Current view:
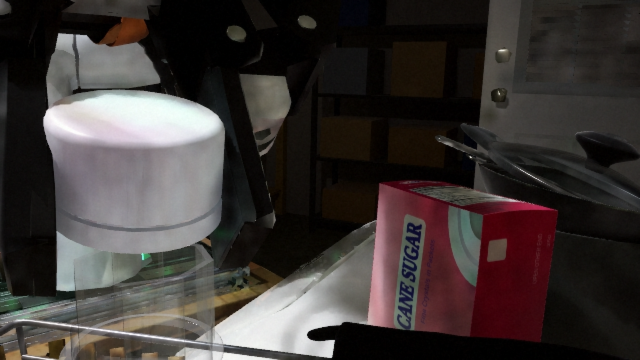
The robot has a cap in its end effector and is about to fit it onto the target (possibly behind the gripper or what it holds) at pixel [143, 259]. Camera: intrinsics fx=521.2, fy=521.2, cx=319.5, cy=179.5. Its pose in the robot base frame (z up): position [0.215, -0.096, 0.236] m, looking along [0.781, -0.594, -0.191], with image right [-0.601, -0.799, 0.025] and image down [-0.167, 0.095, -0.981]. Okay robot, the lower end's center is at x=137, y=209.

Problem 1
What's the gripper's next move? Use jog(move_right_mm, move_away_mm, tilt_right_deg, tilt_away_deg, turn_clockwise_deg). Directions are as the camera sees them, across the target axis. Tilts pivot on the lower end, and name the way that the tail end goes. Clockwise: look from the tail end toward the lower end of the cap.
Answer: jog(0.7, -1.4, -3, 15, 0)
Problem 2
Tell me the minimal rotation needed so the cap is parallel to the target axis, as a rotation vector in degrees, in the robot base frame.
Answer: [2, 16, 0]
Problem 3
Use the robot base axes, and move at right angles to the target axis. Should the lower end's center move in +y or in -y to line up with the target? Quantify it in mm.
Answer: 0 mm
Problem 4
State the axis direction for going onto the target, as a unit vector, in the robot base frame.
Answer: [0.00, 0.00, -1.00]
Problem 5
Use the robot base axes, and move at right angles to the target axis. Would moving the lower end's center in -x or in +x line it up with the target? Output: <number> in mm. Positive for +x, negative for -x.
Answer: -2
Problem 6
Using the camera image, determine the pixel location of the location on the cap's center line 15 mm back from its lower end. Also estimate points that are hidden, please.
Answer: x=139, y=137
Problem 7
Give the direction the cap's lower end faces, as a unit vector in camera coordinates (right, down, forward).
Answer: [-0.16, 0.90, 0.41]
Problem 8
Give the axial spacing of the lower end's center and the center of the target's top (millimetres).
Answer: 10 mm
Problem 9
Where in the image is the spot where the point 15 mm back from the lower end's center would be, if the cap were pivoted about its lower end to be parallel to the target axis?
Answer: x=134, y=132
